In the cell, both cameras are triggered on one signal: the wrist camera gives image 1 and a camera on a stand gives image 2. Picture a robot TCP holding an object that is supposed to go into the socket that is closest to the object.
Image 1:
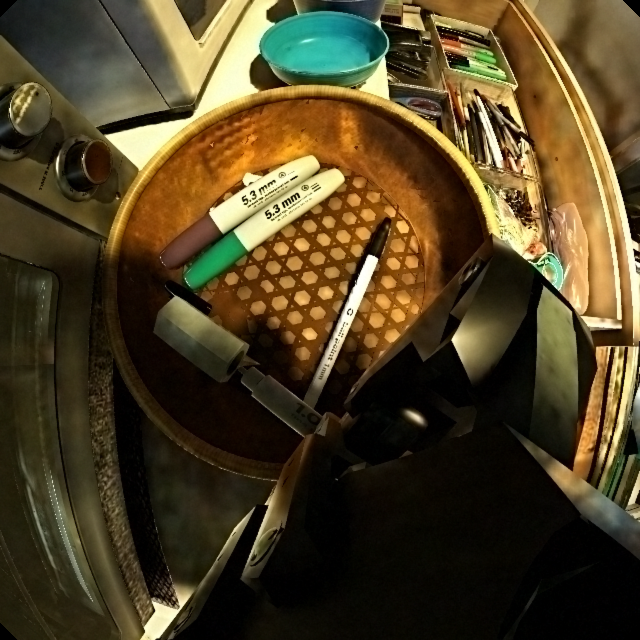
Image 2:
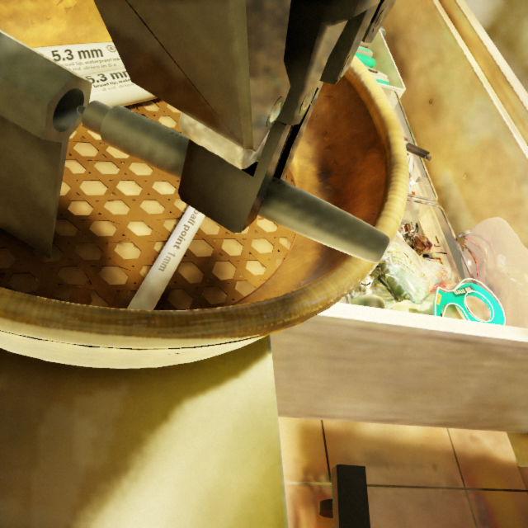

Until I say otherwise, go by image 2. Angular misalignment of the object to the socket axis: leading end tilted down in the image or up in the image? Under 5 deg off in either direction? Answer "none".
none

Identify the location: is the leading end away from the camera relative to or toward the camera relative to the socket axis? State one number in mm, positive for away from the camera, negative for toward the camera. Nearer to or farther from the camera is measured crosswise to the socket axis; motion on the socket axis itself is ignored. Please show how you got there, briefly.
Image 2: leading end at (78, 108), socket at (68, 110)
Image 1: leading end at (239, 367), socket at (235, 363)
Let g be the gap along the axis, d the offset away from image 2's camera, and s the offset downward in image 2
s ≈ -1.9 mm
In image 2 it looks 2.0 mm out along the axis: 0.88 g + 0.47 d = 2.0
In image 1 it looks 0.4 mm across the axis (down is positive): -0.88 d + 0.47 s = 0.4
Solving: g = 3.1 mm, d = -1.5 mm
Final answer: -1.5

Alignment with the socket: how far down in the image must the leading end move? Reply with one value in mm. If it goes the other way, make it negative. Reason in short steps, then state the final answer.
Leading end at (78, 108), socket at (68, 110)
Gap along the axis ≈ 3.0 mm
Pushed straight in, it lands at (69, 103)
Its miss has a component of 6.2 px up in the image
Scale that way ≈ 3.32 px/mm
Offset = 6.2 / 3.32 = 1.9 mm
Final answer: 1.9

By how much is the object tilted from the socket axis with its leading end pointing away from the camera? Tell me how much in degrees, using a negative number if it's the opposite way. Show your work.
If it were straight, the object would be seen about 63° from end-on
It's seen about 54° from end-on
Its tail end leans 63 - 54 = 9° toward the camera, so its leading end points away from the camera
Final answer: 9
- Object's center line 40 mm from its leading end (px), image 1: (307, 423)
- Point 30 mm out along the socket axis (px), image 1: (289, 399)
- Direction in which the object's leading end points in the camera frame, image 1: [-0.79, -0.58, 0.22]
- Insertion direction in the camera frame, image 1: [-0.85, -0.53, 0.07]
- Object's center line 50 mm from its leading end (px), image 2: (219, 176)
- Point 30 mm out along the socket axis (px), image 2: (153, 158)
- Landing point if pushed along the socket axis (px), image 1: (233, 363)
